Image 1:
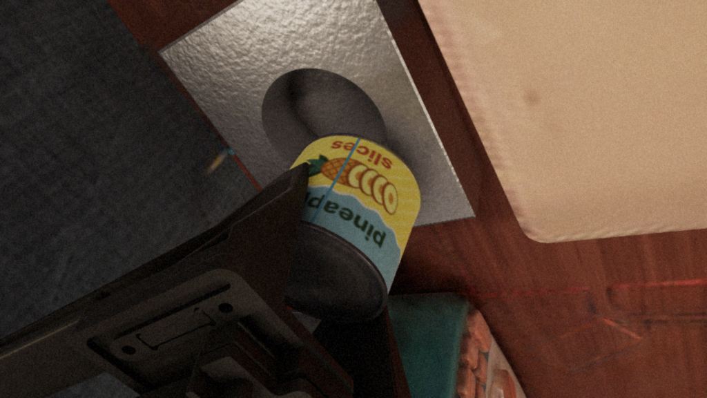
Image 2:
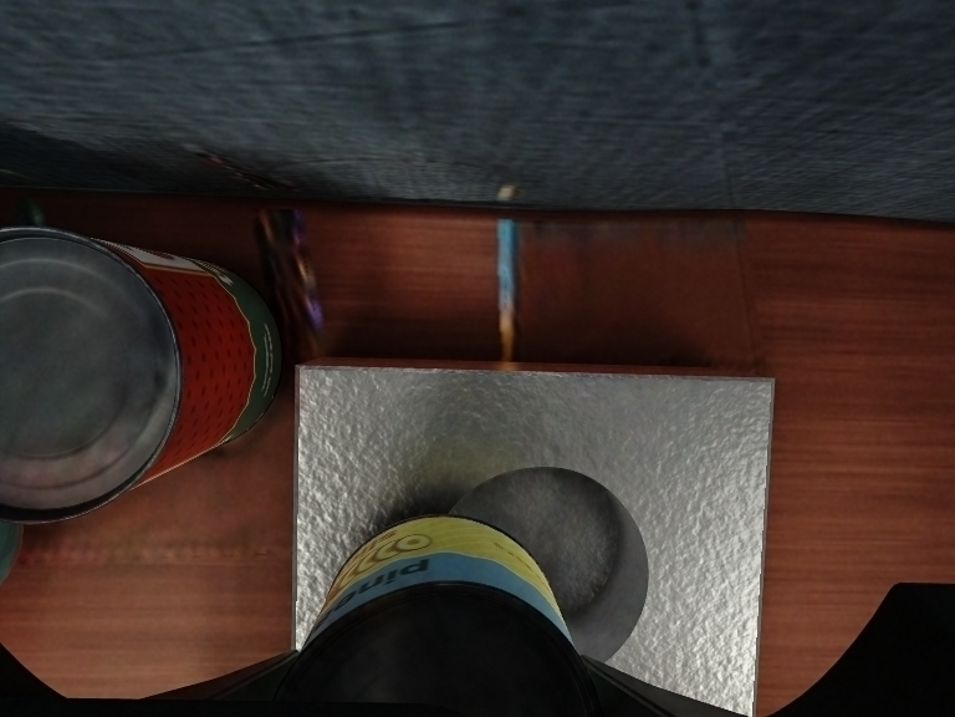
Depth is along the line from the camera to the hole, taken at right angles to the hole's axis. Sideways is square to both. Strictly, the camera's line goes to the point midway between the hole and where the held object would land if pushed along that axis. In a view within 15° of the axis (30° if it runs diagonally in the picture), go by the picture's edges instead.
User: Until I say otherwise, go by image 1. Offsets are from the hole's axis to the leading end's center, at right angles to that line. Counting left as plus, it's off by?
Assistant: -28.3 mm

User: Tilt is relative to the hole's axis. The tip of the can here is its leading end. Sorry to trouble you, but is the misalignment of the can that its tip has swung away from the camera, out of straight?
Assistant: No

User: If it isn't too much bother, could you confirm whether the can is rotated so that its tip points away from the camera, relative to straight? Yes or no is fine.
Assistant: No

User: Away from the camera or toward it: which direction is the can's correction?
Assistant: Toward the camera.
